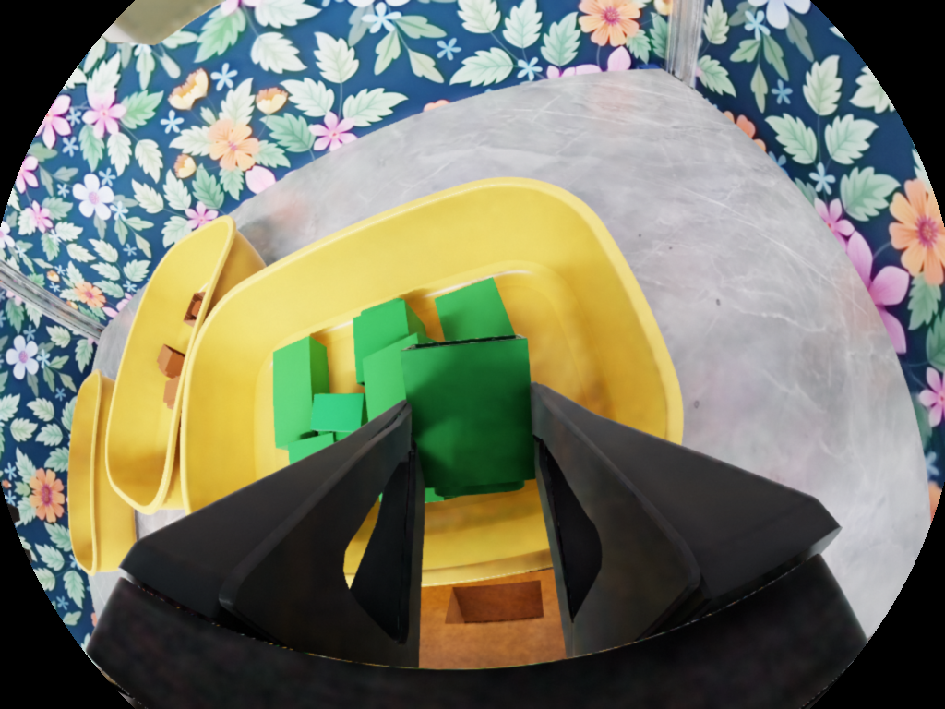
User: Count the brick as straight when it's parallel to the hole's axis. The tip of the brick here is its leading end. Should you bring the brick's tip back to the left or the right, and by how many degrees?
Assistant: The right, 5°

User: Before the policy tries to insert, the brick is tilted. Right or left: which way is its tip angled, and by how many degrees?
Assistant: Left, 5 degrees

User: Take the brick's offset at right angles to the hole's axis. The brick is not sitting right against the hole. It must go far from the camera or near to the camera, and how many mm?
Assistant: Far from the camera, by 3.2 mm.

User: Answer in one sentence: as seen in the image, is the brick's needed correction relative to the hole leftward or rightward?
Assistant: Its needed correction is leftward.

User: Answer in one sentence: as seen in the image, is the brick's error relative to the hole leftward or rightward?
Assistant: Its error is rightward.

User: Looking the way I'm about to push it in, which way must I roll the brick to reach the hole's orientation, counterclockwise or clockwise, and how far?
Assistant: Clockwise, 5°.
